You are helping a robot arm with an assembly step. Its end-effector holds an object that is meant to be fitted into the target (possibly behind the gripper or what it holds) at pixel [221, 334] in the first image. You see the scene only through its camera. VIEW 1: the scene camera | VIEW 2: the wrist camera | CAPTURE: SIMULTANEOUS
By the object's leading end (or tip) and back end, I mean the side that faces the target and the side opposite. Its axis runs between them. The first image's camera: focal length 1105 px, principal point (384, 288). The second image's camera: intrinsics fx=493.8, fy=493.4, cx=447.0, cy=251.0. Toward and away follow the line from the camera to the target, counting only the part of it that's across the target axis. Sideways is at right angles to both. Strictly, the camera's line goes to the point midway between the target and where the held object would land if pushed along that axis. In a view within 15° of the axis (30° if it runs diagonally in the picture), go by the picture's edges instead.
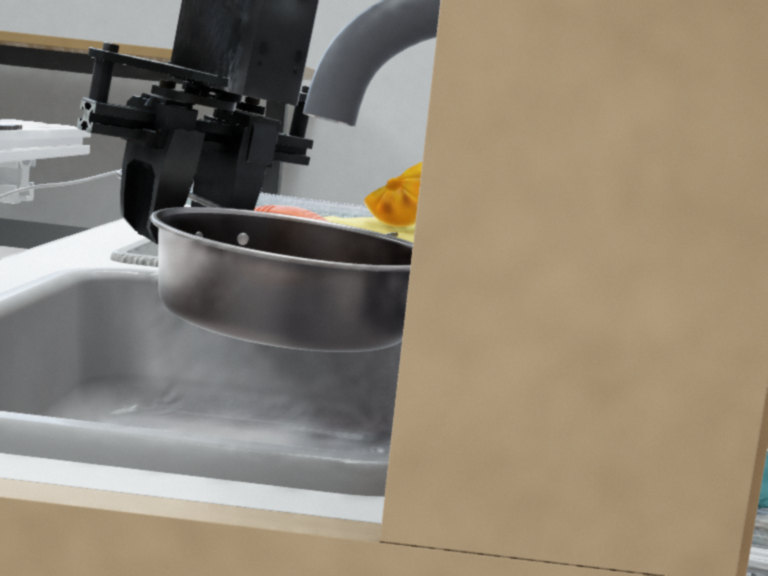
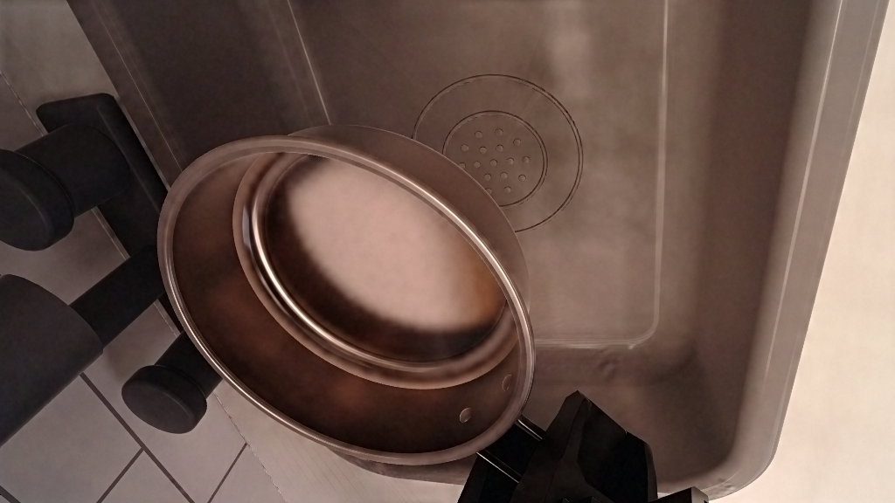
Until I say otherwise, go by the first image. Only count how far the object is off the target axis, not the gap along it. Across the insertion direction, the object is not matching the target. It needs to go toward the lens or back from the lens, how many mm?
Back from the lens, 4.6 mm.
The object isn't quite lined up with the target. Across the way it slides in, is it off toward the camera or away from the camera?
toward
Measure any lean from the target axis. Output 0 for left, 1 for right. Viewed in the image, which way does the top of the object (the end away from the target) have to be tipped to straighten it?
0
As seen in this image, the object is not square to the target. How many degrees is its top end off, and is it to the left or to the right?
3 degrees, to the right
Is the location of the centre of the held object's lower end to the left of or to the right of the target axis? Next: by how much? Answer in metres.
right, 0.0211 m
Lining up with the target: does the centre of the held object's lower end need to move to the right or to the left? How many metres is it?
left, 0.0211 m
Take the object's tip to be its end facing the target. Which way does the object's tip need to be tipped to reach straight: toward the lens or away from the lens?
Toward the lens, by 2°.
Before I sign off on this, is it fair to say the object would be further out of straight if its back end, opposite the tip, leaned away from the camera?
No
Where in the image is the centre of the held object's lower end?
(285, 320)
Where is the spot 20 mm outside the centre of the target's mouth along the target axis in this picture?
(226, 276)
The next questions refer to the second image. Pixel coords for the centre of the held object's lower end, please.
(381, 265)
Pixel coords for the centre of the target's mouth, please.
(460, 252)
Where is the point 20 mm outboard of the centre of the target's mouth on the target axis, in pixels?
(444, 296)
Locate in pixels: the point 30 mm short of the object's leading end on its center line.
(332, 337)
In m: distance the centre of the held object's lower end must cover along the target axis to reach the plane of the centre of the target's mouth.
0.0076 m
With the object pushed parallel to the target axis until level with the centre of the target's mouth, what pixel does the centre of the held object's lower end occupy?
(390, 250)
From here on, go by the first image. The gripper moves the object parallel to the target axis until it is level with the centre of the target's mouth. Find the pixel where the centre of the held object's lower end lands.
(283, 342)
